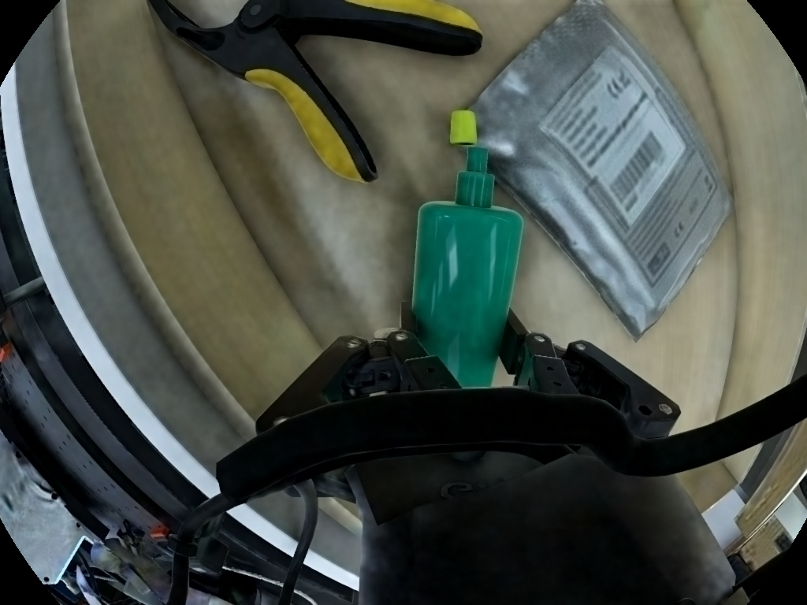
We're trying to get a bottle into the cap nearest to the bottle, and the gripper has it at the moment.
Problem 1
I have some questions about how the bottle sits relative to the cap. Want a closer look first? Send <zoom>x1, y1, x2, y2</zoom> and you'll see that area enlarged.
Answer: <zoom>420, 110, 520, 210</zoom>
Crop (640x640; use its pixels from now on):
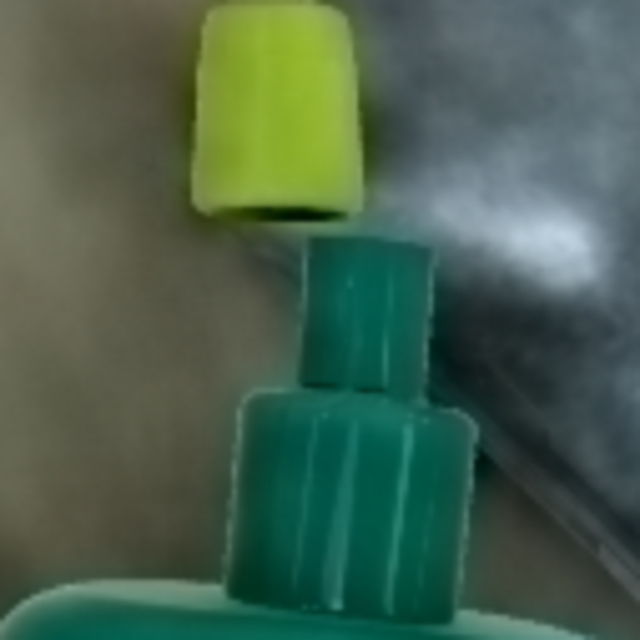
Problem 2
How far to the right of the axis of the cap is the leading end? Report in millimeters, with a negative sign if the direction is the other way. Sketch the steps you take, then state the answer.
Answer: Leading end at (370, 243), cap at (278, 213)
Gap along the axis ≈ 2.3 mm
Pushed straight in, it lands at (370, 210)
Its miss has a component of 92.8 px to the right
Scale that way ≈ 14.77 px/mm
Offset = 92.8 / 14.77 = 6.3 mm
Answer: 6.3
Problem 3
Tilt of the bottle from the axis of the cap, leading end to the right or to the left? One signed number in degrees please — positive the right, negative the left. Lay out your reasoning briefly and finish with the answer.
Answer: Leading end at (370, 243)
20 mm back along its center line: (347, 532)
If it were straight, that would be at (366, 534)
The difference has a component of 18.9 px to the left
At about 14.72 px/mm, that's 18.9 / 14.72 = 1.3 mm
Its rear end leans asin(1.3 / 20) = 4° that way, so its leading end points to the right
Answer: 4
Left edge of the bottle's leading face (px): (306, 237)
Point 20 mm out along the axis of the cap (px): (276, 494)
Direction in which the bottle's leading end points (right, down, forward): [0.05, -0.91, -0.40]
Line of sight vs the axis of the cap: 84°
